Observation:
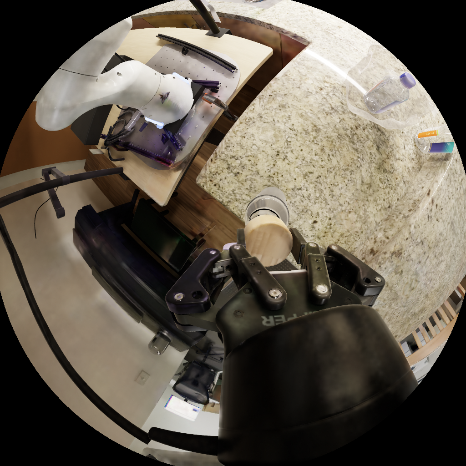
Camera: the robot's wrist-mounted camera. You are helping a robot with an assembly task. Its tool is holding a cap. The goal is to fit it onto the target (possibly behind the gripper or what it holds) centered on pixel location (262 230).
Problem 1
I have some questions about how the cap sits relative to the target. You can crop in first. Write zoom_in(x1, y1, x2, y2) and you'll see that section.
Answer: zoom_in(220, 170, 320, 270)
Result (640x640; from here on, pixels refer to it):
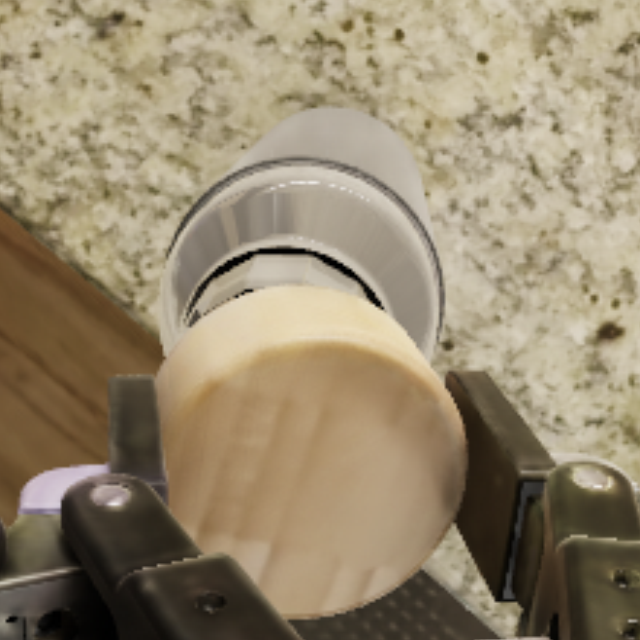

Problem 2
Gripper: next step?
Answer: Swing the cap's back end 15 degrees left, pivoting on its leading end. Move the cap 4.6 mm left and 3.5 mm away from the camera. Then push it straight on.
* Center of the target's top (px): (275, 384)
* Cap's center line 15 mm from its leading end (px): (305, 464)
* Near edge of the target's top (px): (304, 279)
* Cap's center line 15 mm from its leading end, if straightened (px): (281, 458)
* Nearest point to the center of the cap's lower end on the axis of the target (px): (259, 434)
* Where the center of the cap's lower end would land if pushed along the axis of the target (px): (302, 374)
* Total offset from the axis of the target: 5.8 mm
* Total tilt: 15 degrees
